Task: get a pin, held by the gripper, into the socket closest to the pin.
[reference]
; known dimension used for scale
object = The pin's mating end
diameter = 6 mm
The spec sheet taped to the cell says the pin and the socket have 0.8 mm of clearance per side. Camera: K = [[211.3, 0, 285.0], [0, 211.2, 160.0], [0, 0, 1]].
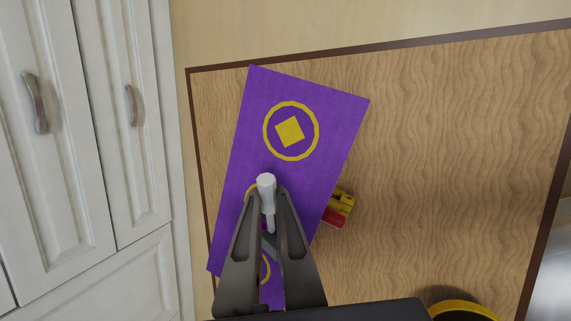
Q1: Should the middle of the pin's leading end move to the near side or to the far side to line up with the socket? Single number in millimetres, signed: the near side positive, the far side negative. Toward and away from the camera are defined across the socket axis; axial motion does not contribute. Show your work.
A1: Leading end at (271, 232), socket at (263, 225)
Gap along the axis ≈ 0.5 mm
Pushed straight in, it lands at (271, 232)
Its miss has a component of 7.5 px to the near side
Scale that way ≈ 1.17 px/mm
Offset = 7.5 / 1.17 = 6.4 mm
Answer: -6.4
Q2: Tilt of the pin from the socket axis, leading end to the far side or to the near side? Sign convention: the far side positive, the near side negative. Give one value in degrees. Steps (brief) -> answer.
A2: If it were straight, the pin would be seen about 20° from end-on
It's seen about 31° from end-on
Its rear end leans 31 - 20 = 11° to the far side, so its leading end points to the near side
Answer: -11
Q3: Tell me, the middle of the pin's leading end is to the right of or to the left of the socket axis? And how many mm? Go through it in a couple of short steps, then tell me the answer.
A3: Leading end at (271, 232), socket at (263, 225)
Gap along the axis ≈ 0.5 mm
Pushed straight in, it lands at (271, 232)
Its miss has a component of 7.2 px right
Scale that way ≈ 1.2 px/mm
Offset = 7.2 / 1.2 = 6.0 mm
Answer: Right, 6.0 mm
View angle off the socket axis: 21°
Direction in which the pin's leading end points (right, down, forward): [0.02, 0.76, 0.65]
